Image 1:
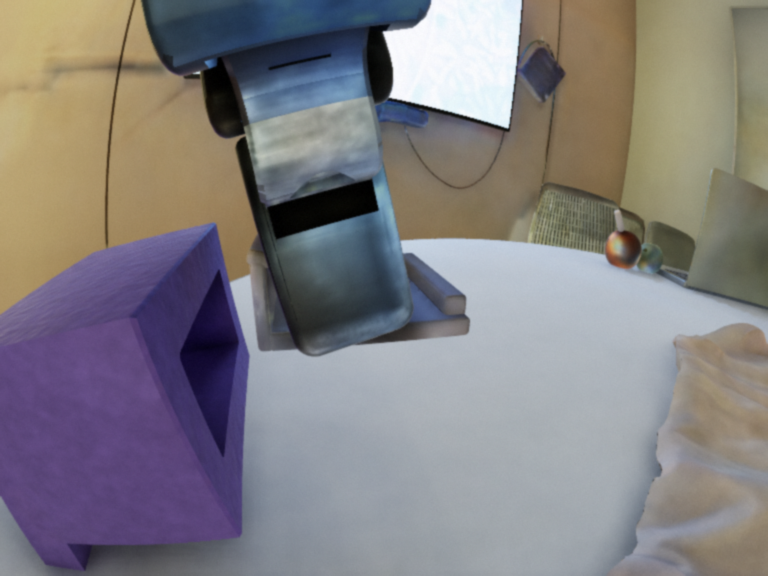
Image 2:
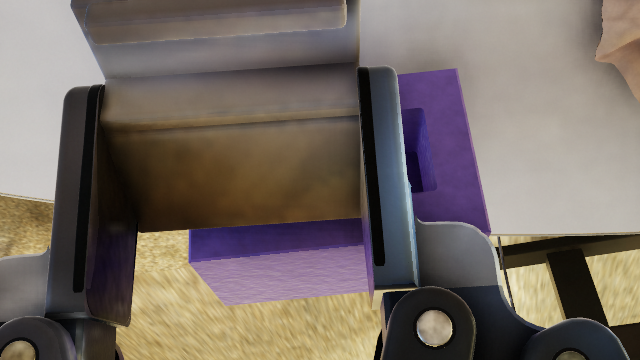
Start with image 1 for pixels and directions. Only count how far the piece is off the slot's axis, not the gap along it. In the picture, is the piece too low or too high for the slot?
It's too high in the picture.
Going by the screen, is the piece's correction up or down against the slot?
The correction is down on the screen.
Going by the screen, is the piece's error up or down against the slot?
The error is up on the screen.
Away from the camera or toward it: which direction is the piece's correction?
Toward the camera.
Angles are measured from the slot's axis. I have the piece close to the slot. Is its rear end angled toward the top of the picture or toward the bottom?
Bottom
